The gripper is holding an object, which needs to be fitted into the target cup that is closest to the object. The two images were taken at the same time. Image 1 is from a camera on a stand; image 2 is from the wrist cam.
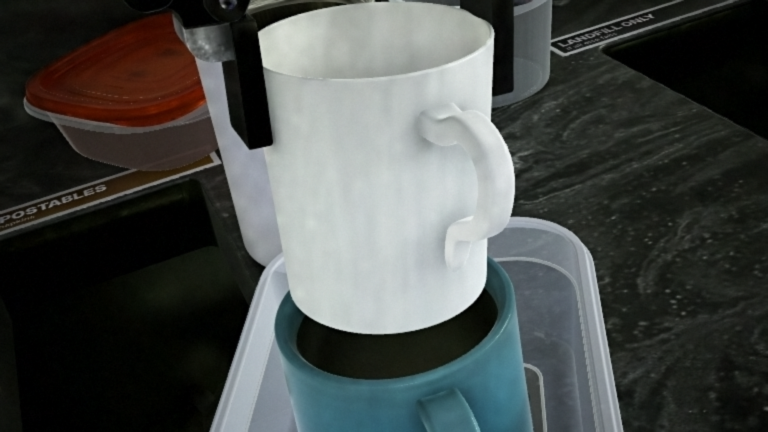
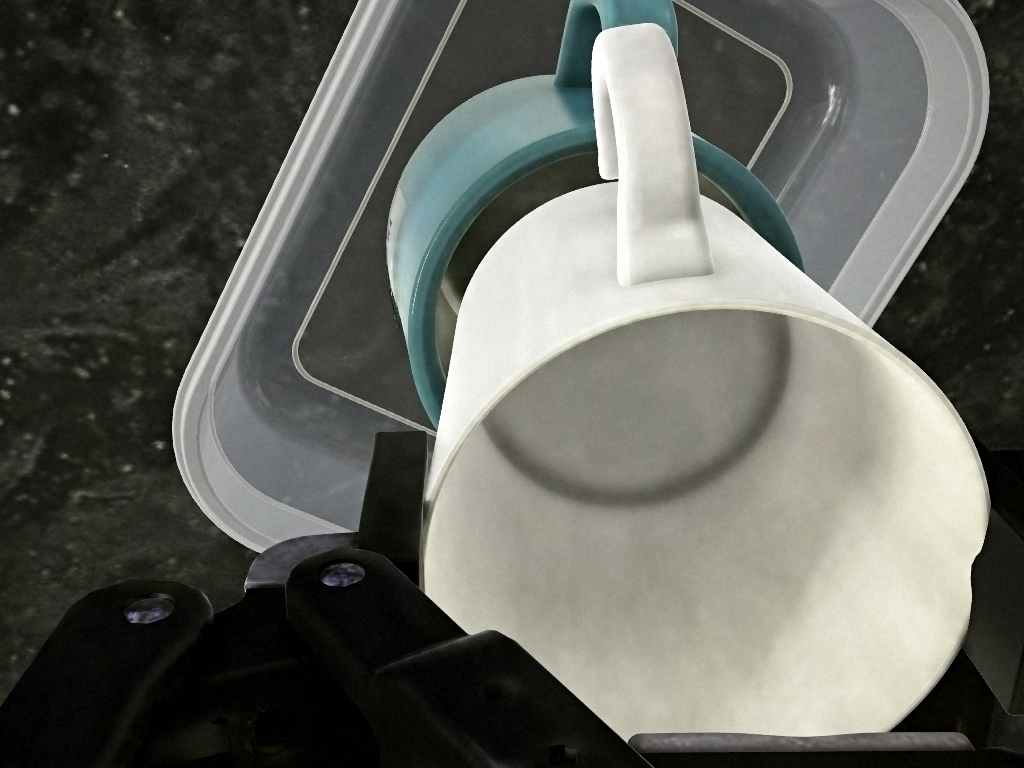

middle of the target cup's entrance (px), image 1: (392, 303)
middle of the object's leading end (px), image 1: (387, 277)
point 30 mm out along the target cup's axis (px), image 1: (378, 229)
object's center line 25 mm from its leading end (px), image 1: (382, 211)
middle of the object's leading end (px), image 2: (624, 349)
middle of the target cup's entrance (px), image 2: (613, 331)
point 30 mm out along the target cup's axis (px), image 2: (649, 383)
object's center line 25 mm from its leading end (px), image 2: (642, 399)
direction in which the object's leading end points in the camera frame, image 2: [-0.03, -0.37, 0.93]
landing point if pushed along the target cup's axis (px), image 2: (613, 332)
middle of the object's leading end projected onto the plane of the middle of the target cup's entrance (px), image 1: (392, 303)
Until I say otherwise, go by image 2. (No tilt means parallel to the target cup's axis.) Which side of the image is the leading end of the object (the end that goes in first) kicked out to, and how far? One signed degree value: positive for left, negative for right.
-6°
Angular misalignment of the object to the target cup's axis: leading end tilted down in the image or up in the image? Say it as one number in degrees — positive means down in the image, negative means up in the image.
-1
